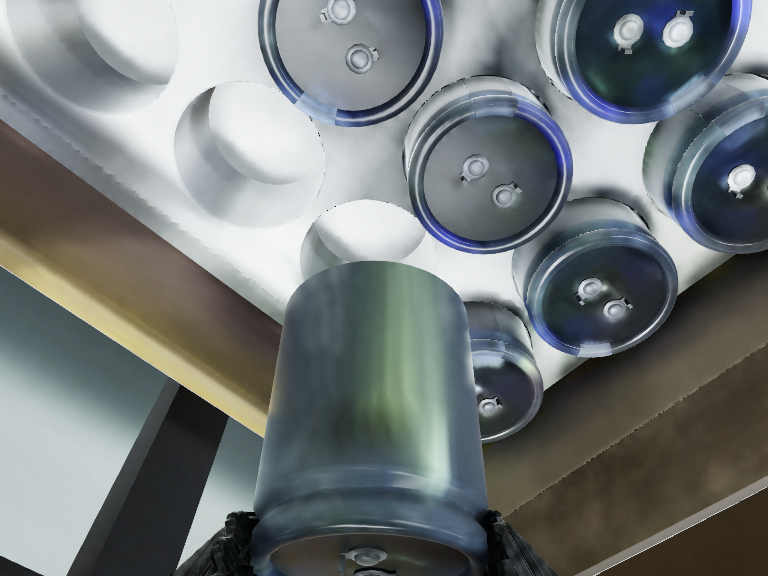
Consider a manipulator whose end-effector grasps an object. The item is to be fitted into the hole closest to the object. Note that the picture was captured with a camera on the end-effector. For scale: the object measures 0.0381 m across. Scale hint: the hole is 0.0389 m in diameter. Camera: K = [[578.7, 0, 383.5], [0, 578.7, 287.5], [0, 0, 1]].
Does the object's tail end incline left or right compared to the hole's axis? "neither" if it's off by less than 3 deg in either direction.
neither
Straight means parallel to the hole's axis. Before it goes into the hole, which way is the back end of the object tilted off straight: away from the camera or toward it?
The back end is tilted 16° away from the camera.
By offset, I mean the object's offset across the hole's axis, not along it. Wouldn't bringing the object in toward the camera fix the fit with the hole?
No
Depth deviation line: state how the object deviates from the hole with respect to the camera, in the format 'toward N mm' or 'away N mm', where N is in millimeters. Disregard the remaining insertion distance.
toward 11.3 mm
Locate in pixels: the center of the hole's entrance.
(367, 264)
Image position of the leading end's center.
(375, 320)
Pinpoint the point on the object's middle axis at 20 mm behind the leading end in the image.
(373, 403)
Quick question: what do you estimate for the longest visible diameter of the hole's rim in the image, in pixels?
137 px
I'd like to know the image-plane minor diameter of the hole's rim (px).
119 px
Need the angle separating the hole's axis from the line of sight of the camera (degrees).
29 deg
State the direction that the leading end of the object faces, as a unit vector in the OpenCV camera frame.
[0.01, -0.74, 0.68]
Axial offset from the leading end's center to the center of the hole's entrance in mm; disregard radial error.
45.1 mm
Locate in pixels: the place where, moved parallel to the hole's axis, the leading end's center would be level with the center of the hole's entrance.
(379, 229)
